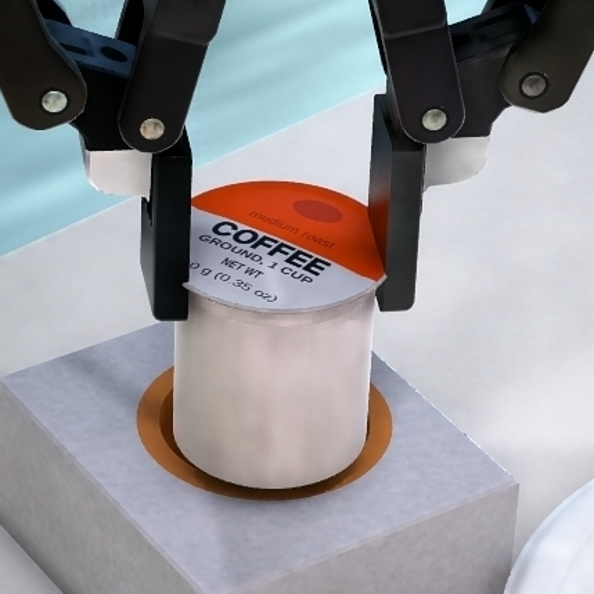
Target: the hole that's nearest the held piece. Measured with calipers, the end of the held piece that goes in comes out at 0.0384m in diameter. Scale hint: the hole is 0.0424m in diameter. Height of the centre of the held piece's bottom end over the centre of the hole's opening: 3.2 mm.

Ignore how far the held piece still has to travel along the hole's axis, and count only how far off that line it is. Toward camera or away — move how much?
8.5 mm away from the camera.
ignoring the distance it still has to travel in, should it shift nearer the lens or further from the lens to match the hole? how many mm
further from the lens, 8.5 mm
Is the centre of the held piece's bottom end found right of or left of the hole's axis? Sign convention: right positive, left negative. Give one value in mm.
1.1
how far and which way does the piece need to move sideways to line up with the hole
1.1 mm left
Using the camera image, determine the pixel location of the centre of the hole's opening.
(264, 420)
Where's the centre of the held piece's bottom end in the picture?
(269, 433)
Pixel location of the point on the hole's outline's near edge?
(261, 486)
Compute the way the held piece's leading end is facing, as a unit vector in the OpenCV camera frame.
[-0.06, 0.81, 0.58]
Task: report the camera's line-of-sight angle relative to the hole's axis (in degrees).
53 deg
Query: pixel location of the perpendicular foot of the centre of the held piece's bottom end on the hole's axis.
(265, 407)
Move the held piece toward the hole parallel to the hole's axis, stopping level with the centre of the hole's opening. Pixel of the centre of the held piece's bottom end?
(269, 446)
